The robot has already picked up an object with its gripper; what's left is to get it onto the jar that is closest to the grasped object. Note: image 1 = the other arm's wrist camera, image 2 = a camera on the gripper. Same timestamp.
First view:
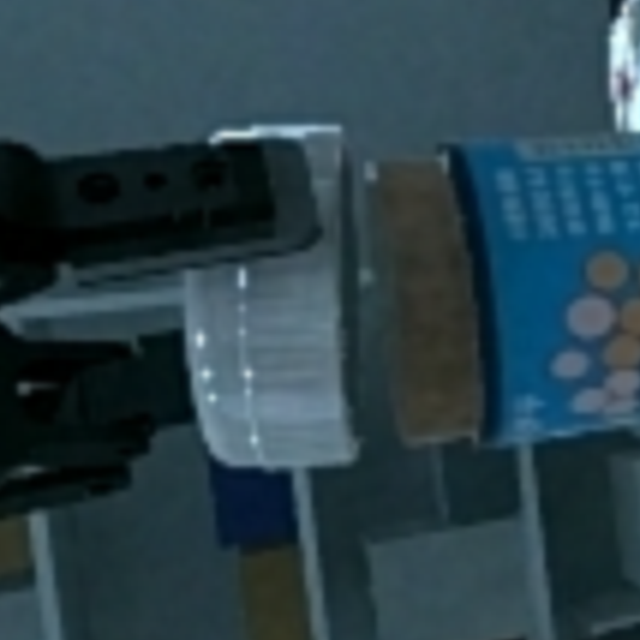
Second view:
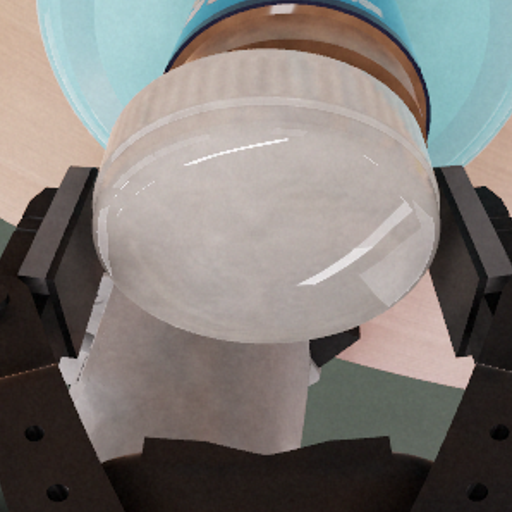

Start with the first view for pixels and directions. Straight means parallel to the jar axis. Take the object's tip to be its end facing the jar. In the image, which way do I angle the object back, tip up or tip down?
Tip up

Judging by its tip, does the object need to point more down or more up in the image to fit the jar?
up

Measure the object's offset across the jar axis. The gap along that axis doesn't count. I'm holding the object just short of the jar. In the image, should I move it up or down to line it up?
down

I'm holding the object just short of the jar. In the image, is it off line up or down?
up

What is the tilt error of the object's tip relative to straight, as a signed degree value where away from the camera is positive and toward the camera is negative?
-6°

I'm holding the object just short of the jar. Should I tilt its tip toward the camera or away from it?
Away from the camera.

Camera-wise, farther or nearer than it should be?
Nearer

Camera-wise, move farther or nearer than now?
Farther

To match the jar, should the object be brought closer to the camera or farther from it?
Farther
